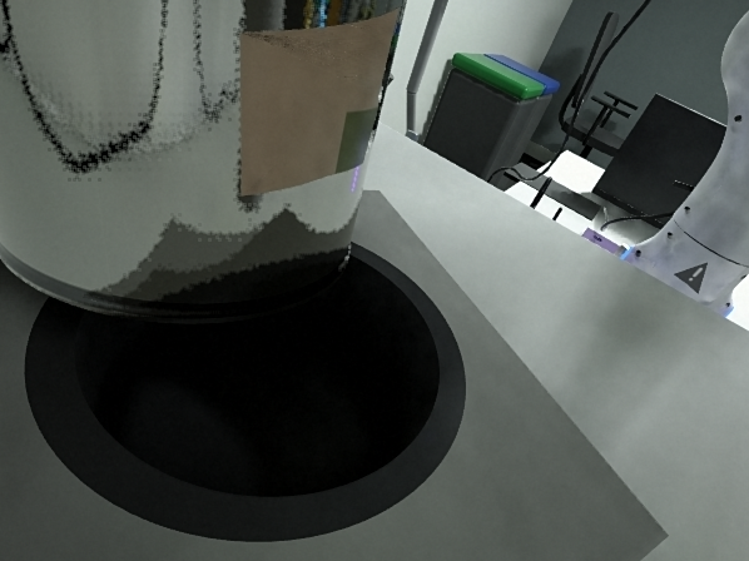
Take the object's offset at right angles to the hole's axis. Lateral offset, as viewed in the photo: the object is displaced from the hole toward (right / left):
Left
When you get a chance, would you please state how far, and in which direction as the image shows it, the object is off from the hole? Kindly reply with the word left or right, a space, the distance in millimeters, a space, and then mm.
left 21 mm
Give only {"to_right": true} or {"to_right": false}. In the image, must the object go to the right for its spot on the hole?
{"to_right": true}
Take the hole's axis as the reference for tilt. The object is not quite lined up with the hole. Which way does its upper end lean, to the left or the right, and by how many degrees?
To the left, 2°
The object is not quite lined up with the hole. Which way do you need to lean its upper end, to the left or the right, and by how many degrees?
To the right, 2°
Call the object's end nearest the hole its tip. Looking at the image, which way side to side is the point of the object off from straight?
Right
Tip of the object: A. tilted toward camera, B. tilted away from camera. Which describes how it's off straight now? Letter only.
A
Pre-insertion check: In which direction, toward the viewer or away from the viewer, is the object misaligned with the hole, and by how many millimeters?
Away from the viewer, 26 mm
